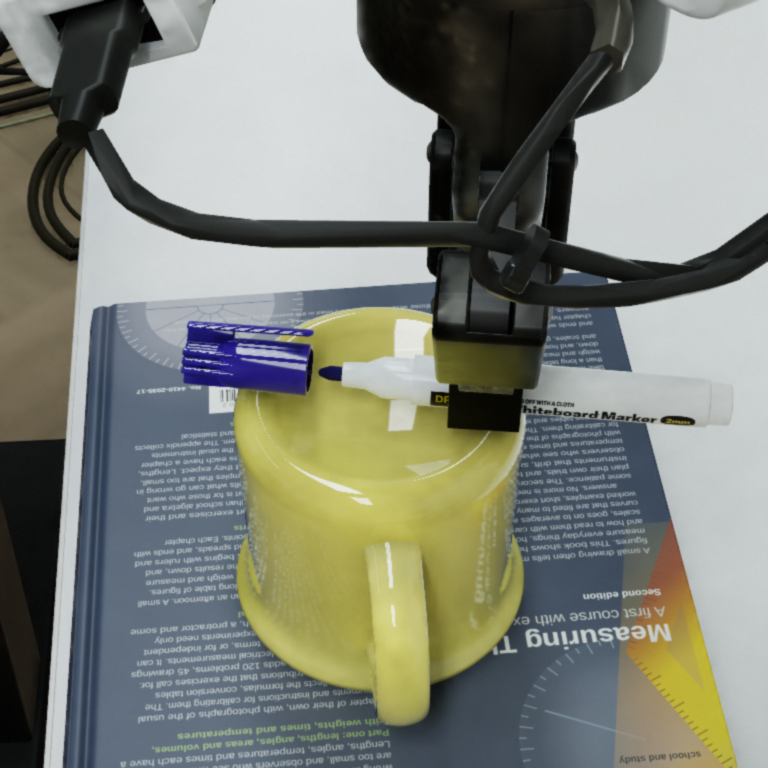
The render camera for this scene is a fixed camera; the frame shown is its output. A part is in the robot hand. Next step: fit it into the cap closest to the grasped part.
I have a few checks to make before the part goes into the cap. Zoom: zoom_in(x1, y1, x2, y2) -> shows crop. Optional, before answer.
zoom_in(270, 300, 400, 430)
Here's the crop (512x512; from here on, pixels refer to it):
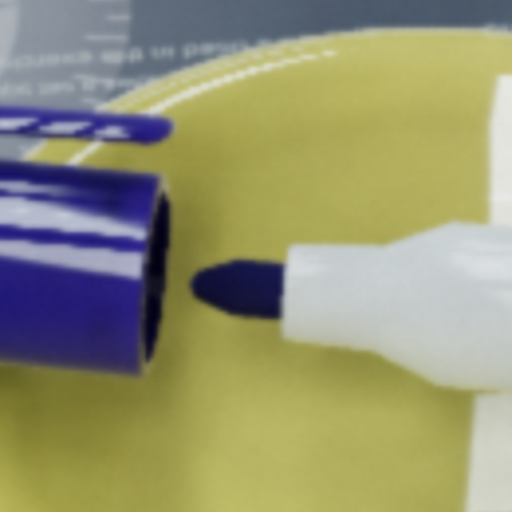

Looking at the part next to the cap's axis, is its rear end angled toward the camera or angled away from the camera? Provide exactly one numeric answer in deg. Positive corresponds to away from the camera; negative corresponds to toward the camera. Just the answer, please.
0

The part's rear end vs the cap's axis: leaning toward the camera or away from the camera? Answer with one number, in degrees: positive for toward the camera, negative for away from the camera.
0

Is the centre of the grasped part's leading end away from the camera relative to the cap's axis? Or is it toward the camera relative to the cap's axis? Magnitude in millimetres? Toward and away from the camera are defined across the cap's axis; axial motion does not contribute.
Can't tell exactly from this view: probably between 9.0 mm toward and 3.0 mm away. A closer look or another angle would help.
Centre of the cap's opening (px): [155, 277]
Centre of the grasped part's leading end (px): [188, 283]
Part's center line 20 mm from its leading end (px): [452, 304]
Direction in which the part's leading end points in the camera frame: [-0.99, -0.08, 0.06]
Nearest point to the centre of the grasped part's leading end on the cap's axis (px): [191, 280]
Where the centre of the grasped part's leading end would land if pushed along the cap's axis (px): [153, 280]
